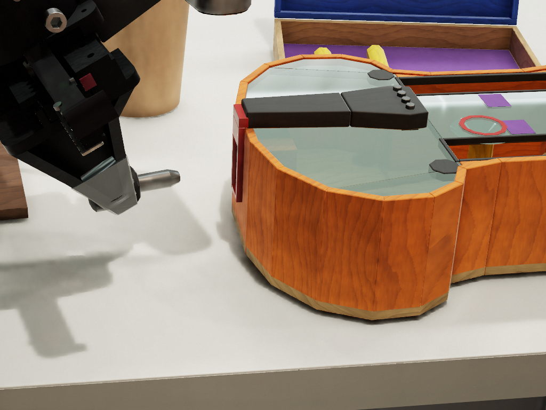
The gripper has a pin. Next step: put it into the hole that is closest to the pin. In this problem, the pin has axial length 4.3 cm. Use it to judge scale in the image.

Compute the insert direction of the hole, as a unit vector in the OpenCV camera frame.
[0.98, -0.06, 0.19]
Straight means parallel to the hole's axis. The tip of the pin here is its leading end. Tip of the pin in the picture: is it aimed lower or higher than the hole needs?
higher
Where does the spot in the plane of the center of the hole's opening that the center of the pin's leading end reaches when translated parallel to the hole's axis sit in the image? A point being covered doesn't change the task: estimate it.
(232, 173)
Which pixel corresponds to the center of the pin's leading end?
(178, 176)
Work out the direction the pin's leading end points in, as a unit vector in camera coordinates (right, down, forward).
[0.92, -0.19, 0.35]
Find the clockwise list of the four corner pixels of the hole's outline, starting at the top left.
(233, 136), (237, 146), (235, 193), (232, 183)
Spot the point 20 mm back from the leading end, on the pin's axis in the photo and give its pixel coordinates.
(138, 184)
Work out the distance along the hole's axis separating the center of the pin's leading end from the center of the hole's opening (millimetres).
25.7 mm
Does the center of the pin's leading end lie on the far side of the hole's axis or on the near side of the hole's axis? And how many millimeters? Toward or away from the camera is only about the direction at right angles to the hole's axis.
Hard to tell from this view: probably between 0.0 mm and 12.0 mm to the far side. I'd look again from closer, or from another side.
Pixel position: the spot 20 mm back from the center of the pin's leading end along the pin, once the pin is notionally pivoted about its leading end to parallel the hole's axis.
(136, 178)
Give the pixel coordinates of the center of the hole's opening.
(234, 165)
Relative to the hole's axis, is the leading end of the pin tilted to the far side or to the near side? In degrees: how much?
far side, 10°
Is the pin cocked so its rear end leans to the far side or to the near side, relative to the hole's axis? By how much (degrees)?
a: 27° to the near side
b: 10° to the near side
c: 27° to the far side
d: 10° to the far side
b
